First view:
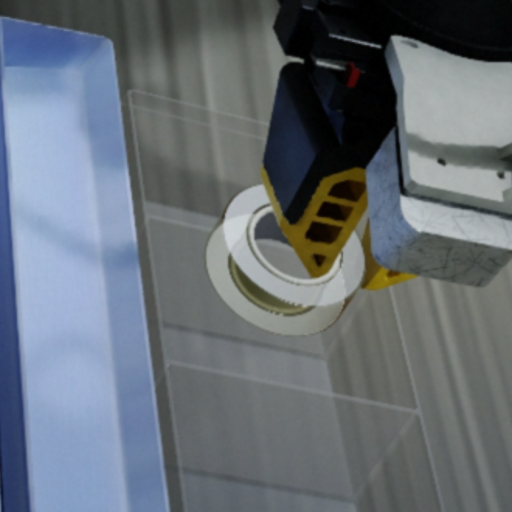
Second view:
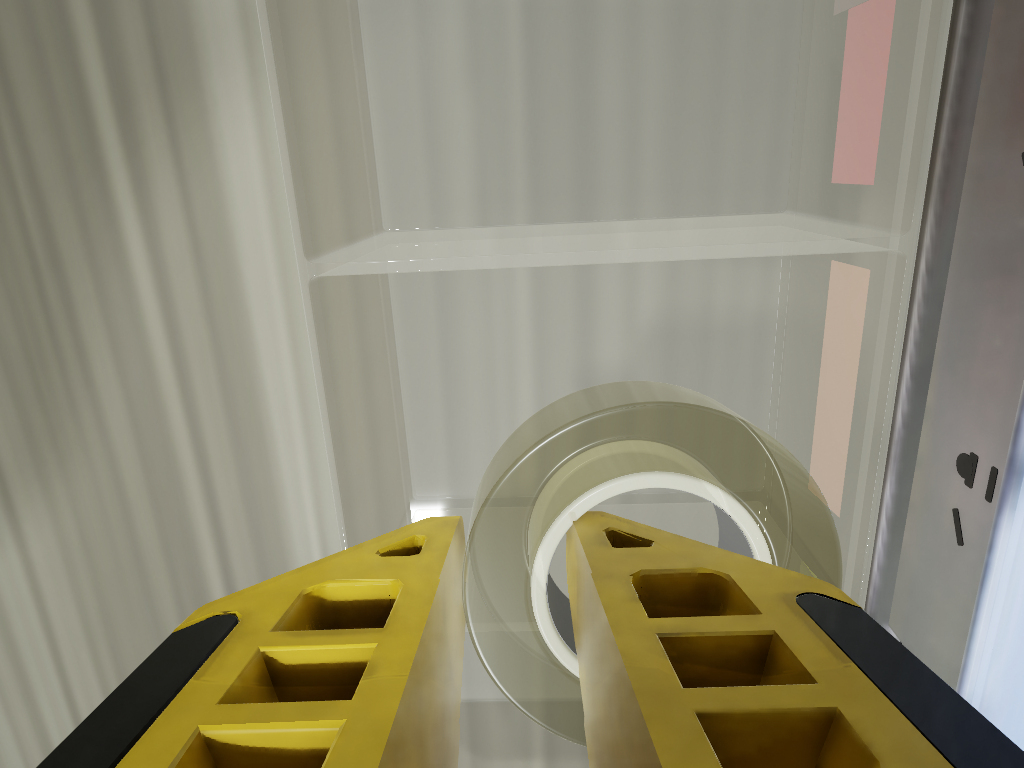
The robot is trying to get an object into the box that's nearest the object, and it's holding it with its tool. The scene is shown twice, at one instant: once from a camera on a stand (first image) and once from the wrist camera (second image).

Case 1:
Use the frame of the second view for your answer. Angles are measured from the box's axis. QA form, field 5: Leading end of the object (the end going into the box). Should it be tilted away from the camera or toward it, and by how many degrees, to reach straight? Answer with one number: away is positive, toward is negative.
-7°
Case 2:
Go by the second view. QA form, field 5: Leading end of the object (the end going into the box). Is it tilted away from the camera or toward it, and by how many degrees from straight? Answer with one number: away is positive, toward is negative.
7°
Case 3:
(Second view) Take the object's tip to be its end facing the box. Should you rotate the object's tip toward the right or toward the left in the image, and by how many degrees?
Toward the right, 5°
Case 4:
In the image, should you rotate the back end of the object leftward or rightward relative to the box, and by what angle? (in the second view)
Leftward, 5°
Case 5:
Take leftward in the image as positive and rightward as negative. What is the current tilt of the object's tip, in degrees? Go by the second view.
5°
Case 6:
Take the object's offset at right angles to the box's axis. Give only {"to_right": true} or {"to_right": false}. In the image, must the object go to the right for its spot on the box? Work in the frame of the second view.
{"to_right": false}
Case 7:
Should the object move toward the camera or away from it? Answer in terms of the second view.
toward
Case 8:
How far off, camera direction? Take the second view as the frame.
11.4 mm too far from the camera.
